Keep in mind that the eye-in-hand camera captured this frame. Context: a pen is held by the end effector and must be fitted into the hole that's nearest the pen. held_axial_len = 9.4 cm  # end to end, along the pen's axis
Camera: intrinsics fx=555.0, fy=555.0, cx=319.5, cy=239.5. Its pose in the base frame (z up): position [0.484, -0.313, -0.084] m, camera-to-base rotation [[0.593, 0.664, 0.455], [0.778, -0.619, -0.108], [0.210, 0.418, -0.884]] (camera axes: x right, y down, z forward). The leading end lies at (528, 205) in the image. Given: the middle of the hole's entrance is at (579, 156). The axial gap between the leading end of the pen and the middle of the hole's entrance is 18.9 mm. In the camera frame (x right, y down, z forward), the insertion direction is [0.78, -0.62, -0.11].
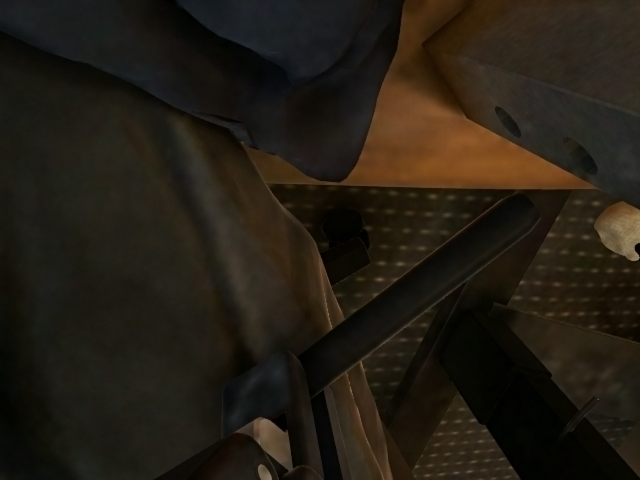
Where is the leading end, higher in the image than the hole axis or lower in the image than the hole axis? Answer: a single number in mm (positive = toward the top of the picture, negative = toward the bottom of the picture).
-2.0
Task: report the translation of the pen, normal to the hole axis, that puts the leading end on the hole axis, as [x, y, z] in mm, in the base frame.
[1.0, 0.0, -4.6]
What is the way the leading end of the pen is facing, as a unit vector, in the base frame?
[0.04, 1.00, -0.05]
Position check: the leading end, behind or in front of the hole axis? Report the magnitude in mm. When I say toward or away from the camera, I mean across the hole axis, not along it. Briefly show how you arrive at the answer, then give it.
Leading end at (528, 205), hole at (579, 156)
Gap along the axis ≈ 18.9 mm
Pushed straight in, it lands at (589, 158)
Its miss has a component of 5.8 px toward the viewer
Scale that way ≈ 1.37 px/mm
Offset = 5.8 / 1.37 = 4.2 mm
Answer: 4.2 mm in front
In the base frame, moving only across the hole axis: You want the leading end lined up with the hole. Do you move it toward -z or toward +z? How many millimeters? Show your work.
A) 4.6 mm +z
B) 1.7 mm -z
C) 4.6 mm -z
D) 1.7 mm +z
Move toward the bottom of the picture ≈ -2.0 mm, along [0.80, 0.00, 0.60]
Move away from the viewer ≈ 4.2 mm, along [0.60, 0.00, -0.80]
z: -2.0 × 0.6 + 4.2 × -0.8 = -4.6 mm
Answer: C
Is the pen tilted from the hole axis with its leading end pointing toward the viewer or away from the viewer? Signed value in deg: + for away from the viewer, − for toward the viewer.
4
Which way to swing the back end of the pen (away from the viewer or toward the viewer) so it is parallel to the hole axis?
away
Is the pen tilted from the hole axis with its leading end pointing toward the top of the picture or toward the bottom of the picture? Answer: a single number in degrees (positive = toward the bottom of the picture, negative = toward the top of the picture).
0
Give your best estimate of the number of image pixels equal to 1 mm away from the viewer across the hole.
1.3
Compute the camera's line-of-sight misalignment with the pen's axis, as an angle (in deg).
74
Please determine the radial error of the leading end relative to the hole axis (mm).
4.7
